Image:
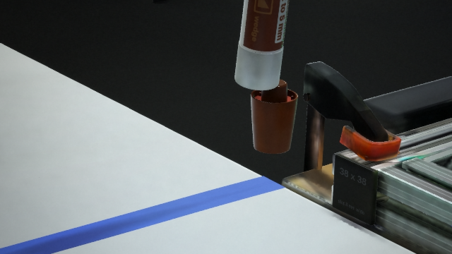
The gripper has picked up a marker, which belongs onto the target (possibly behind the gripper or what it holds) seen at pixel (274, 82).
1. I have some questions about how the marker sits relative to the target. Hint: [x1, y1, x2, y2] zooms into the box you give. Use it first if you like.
[210, 0, 320, 110]
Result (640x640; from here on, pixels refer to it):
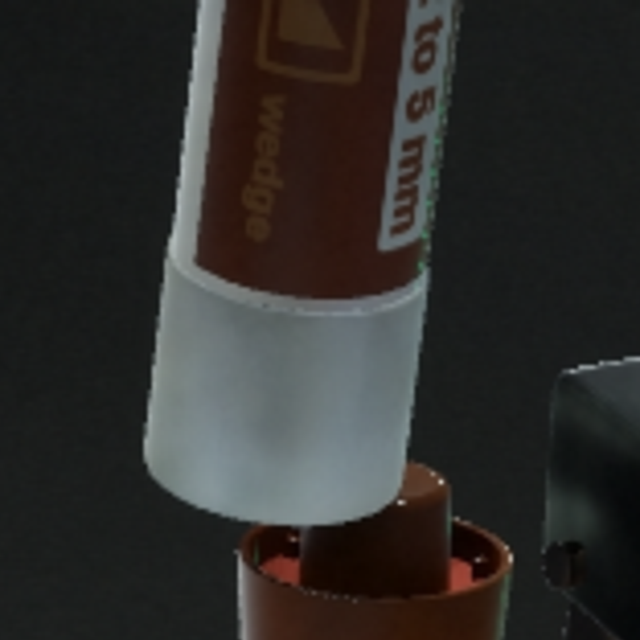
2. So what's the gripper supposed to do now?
Swing the marker's upper end 4 degrees left and 6 degrees away from the camera, pivoting on its lower end. Move the marker 7 mm right and 3 mm away from the camera. Then push it straight on.
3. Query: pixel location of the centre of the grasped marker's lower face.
[272, 470]
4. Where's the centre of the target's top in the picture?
[378, 478]
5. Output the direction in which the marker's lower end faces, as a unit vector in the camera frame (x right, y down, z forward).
[-0.10, 0.89, 0.45]
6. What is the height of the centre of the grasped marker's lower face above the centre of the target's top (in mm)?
1 mm
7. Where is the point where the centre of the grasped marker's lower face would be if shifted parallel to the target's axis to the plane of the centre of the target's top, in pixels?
[271, 486]
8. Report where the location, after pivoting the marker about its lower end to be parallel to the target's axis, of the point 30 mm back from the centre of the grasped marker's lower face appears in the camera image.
[290, 49]
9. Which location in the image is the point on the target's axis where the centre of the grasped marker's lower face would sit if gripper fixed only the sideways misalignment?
[379, 463]
